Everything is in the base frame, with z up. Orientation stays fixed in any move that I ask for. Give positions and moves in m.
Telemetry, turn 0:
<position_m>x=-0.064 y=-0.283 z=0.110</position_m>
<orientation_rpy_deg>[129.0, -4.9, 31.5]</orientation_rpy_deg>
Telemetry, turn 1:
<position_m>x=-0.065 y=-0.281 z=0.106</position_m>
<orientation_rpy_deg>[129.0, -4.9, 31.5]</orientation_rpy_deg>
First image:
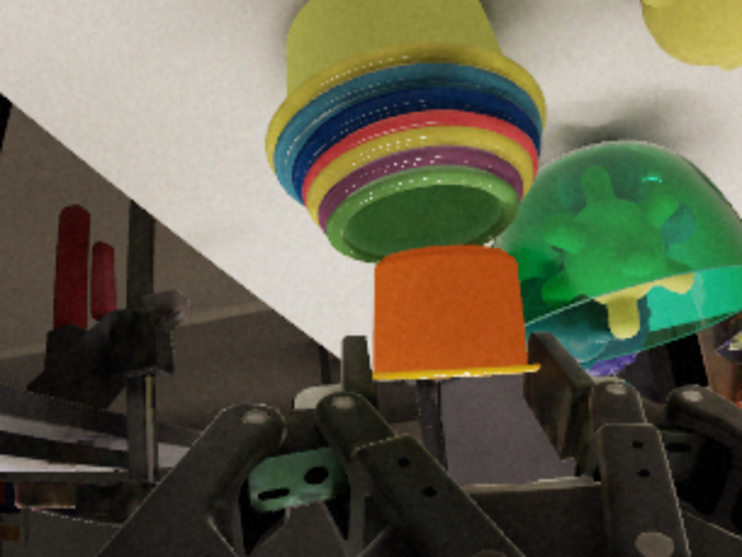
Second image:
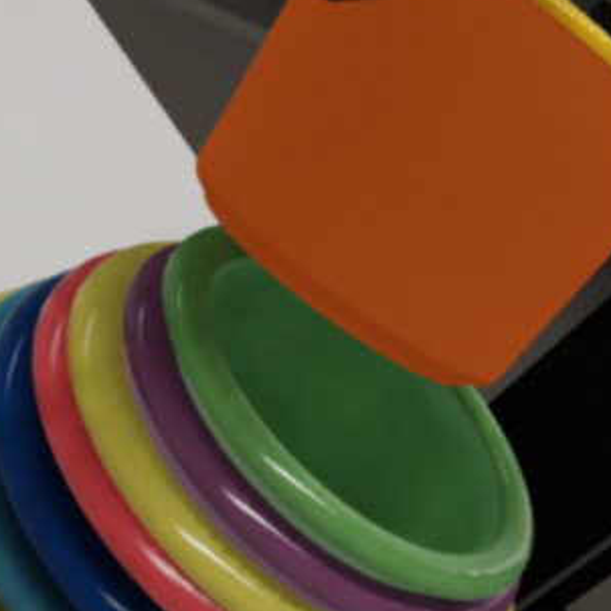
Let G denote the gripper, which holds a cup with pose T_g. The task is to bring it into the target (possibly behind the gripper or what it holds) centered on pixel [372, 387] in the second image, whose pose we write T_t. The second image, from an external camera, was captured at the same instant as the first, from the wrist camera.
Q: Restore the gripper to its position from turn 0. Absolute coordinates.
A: x=-0.064 y=-0.283 z=0.110
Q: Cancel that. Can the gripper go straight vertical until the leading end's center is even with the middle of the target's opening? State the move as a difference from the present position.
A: x=0.000 y=0.000 z=-0.006
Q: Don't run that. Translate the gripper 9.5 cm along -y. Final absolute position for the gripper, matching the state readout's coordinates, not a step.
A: x=-0.065 y=-0.376 z=0.106
